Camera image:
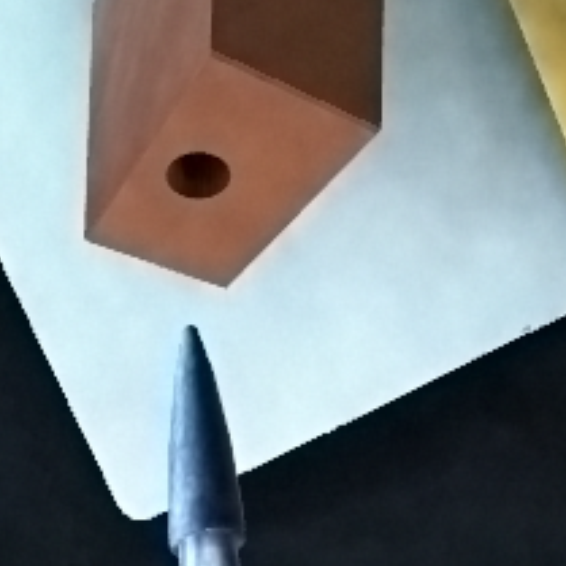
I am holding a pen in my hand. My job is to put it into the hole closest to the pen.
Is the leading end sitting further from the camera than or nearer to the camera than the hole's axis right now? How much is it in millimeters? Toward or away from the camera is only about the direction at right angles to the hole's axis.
6 mm nearer
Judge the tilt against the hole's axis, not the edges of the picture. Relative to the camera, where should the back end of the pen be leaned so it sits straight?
Away from the camera
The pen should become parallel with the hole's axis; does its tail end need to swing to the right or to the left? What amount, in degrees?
6.1 degrees left
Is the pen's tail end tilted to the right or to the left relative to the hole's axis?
right
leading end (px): (189, 329)
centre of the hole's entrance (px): (198, 176)
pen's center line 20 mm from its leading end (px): (202, 473)
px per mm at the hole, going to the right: 7.3
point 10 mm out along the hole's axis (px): (196, 246)
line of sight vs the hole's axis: 53.9 degrees
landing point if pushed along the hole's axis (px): (195, 147)
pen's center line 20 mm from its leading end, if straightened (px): (185, 478)
